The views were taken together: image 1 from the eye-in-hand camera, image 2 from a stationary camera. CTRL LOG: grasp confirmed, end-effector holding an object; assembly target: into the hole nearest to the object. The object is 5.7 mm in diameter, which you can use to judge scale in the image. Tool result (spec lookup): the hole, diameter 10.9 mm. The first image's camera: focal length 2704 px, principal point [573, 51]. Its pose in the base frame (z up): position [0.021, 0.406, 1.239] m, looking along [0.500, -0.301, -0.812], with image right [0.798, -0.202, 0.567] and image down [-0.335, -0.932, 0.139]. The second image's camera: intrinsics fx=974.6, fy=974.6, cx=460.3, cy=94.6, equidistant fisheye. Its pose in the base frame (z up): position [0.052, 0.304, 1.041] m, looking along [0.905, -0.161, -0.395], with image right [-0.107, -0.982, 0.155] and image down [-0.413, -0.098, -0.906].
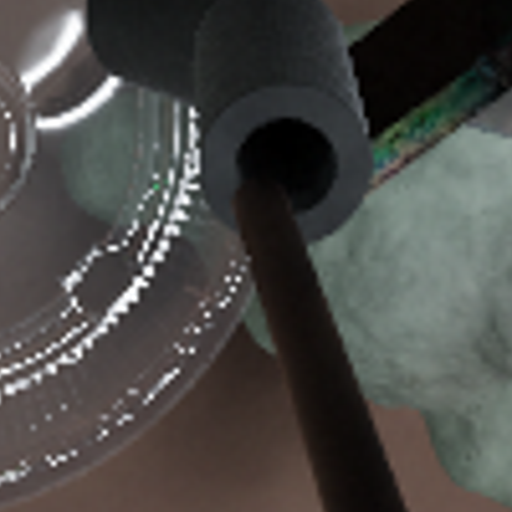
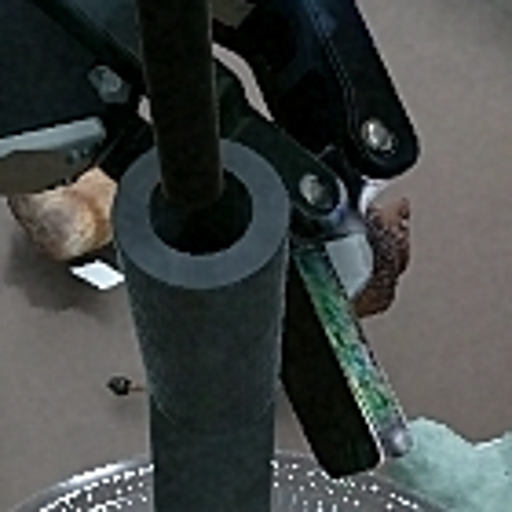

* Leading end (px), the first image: [260, 203]
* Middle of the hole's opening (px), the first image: [286, 166]
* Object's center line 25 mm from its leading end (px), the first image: [283, 271]
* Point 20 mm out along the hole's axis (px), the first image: [295, 229]
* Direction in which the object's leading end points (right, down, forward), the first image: [-0.20, -0.21, 0.96]
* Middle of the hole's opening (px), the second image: [200, 208]
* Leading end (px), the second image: [193, 185]
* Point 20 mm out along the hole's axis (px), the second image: [194, 84]
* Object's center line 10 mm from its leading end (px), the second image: [184, 113]
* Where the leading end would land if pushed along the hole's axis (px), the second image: [196, 236]
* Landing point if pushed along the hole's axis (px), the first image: [256, 174]

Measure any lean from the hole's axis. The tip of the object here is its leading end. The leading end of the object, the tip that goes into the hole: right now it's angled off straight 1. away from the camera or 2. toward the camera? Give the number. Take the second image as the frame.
2

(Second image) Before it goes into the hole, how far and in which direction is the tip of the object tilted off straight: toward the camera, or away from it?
4° toward the camera

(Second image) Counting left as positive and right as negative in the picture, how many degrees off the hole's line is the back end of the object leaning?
2°

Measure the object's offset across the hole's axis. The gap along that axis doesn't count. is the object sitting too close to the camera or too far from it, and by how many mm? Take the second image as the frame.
too close to the camera, 3.2 mm

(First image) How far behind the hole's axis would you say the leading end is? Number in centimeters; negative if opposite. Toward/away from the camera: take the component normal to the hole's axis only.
0.04

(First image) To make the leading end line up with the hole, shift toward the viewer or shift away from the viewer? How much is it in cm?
0.04 cm toward

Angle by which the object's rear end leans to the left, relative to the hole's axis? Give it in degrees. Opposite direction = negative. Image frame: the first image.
-3

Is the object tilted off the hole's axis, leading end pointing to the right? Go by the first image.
No
